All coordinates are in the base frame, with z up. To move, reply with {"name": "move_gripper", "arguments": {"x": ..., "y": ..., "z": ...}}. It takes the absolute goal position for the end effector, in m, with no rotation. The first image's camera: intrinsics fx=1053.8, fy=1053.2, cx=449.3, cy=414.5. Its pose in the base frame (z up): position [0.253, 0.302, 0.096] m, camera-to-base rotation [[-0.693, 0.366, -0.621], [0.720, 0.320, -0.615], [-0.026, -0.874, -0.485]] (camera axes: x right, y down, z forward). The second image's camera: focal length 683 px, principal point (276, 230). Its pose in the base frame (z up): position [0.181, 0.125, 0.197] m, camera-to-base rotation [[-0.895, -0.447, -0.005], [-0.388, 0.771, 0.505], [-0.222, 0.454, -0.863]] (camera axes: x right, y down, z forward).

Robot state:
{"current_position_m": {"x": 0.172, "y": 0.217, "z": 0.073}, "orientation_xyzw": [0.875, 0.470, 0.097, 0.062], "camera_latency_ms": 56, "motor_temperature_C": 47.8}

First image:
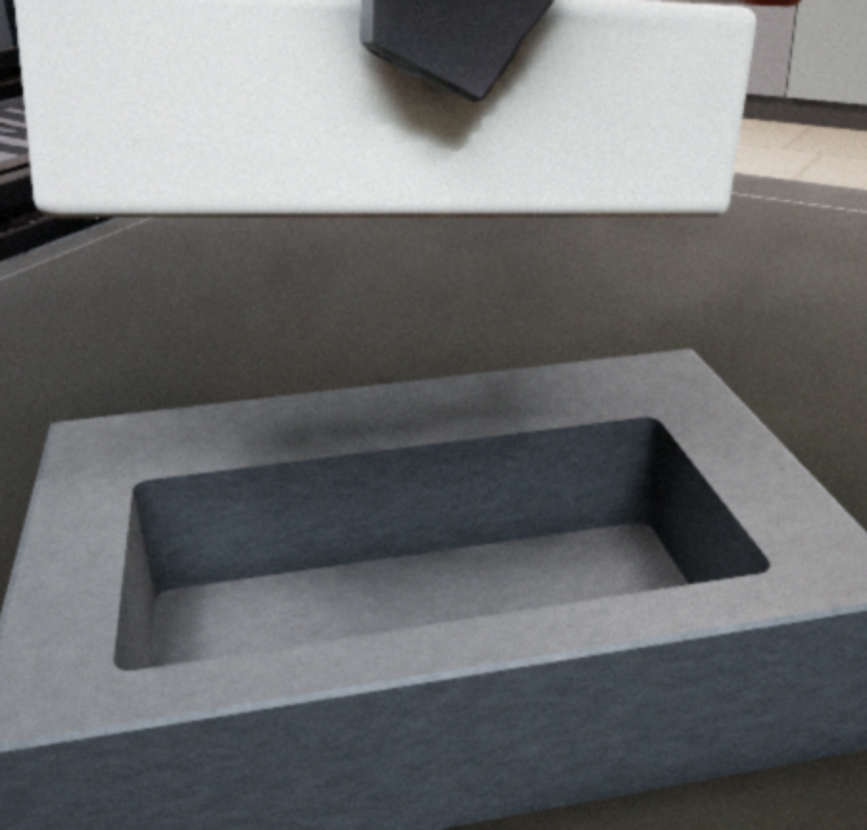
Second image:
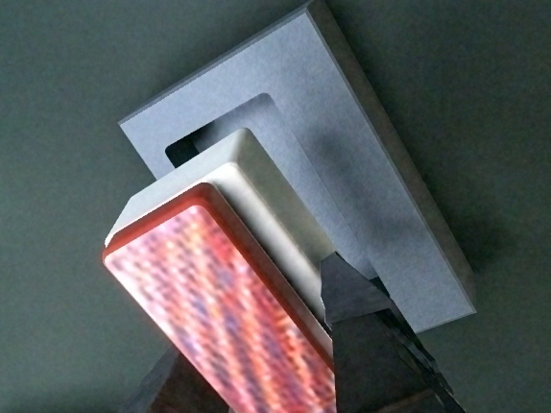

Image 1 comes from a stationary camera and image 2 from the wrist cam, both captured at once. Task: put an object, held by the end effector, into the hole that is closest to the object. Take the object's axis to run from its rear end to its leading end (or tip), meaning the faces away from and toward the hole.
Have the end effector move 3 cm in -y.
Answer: {"name": "move_gripper", "arguments": {"x": 0.172, "y": 0.187, "z": 0.073}}
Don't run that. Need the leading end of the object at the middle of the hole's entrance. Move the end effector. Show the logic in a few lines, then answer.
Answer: Now at {"x": 0.172, "y": 0.217, "z": 0.073}
Move by {"x": 0.004, "y": 0.010, "z": -0.039}
x: 0.172 + 0.004 = 0.176
y: 0.217 + 0.010 = 0.227
z: 0.073 - 0.039 = 0.034
Final answer: {"name": "move_gripper", "arguments": {"x": 0.176, "y": 0.227, "z": 0.034}}
